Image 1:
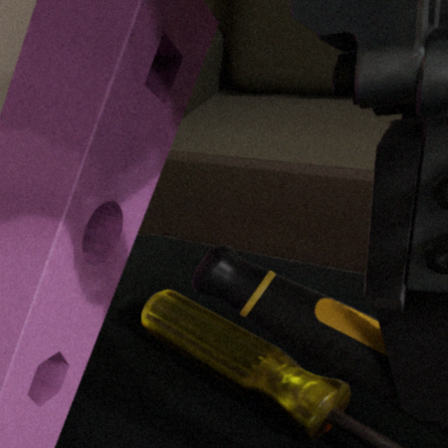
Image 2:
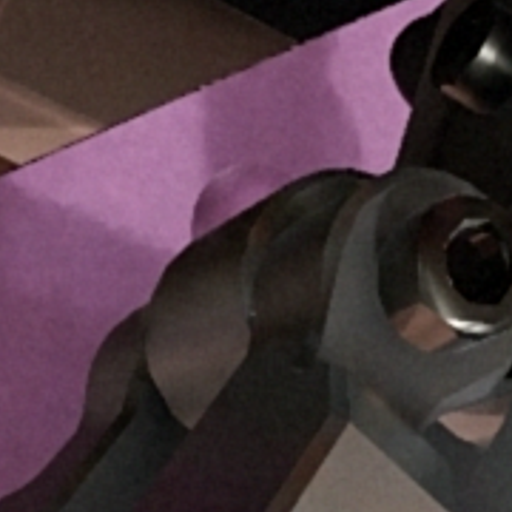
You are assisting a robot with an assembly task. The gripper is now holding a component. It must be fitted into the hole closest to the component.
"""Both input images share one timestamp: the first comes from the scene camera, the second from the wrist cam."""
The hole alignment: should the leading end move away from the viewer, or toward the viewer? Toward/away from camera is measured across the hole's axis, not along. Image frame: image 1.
toward

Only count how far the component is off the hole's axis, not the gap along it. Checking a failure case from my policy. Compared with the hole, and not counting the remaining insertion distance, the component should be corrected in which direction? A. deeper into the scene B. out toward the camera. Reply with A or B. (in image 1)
B

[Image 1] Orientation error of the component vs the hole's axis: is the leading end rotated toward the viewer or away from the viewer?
toward

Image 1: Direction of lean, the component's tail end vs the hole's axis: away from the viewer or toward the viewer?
away

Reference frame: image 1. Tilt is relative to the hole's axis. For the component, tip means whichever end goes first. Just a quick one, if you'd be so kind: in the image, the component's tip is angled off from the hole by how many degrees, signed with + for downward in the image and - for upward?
-12°

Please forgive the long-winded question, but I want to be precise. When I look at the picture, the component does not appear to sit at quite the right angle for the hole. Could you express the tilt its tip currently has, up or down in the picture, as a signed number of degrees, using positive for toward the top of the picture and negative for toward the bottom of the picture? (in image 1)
+12°
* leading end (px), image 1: [202, 263]
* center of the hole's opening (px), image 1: [103, 234]
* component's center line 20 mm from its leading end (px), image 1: [280, 306]
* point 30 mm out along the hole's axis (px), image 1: [206, 266]
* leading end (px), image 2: [434, 101]
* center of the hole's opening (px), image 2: [269, 248]
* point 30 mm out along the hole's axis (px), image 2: [480, 124]
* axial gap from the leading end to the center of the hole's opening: 27.2 mm
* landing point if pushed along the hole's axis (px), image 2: [246, 216]
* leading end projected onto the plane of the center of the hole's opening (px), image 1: [111, 235]

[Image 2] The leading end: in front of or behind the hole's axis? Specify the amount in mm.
0.5 mm in front
